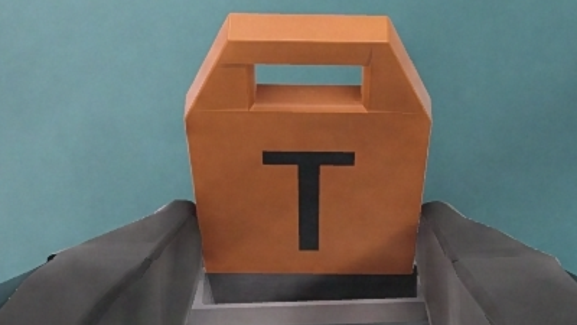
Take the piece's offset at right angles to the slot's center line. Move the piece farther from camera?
No
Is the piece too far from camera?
Yes
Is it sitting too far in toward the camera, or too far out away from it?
Too far out away from it
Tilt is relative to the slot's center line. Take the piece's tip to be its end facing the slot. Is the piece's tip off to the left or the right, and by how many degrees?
The left, 4°
